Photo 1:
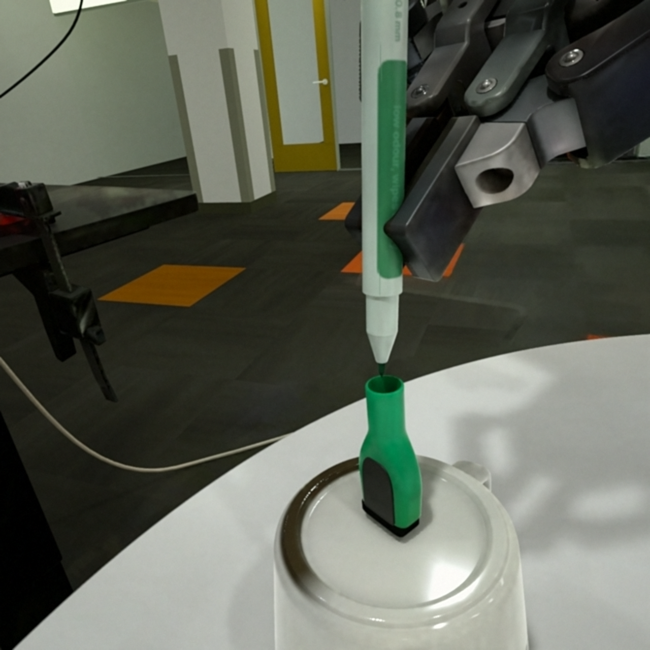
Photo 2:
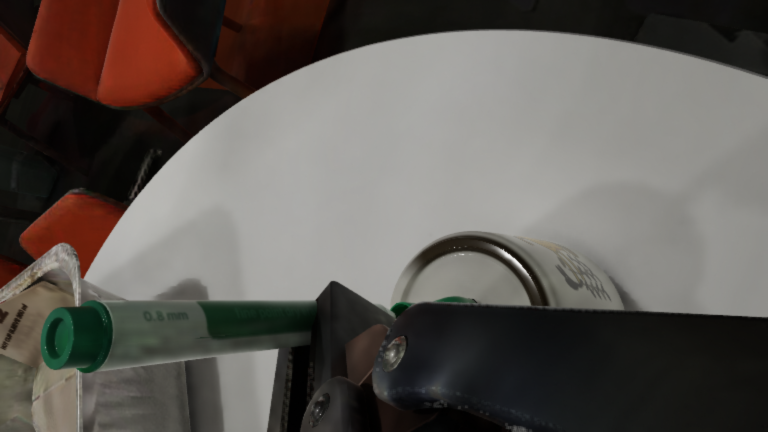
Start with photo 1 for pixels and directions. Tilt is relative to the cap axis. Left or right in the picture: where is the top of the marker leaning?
Right
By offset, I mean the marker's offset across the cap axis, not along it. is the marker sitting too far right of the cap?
no
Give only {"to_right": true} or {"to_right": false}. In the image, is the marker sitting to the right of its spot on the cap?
{"to_right": false}
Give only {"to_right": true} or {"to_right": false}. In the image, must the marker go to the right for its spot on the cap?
{"to_right": true}
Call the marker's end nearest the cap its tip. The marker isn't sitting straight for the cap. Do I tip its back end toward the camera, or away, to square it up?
Toward
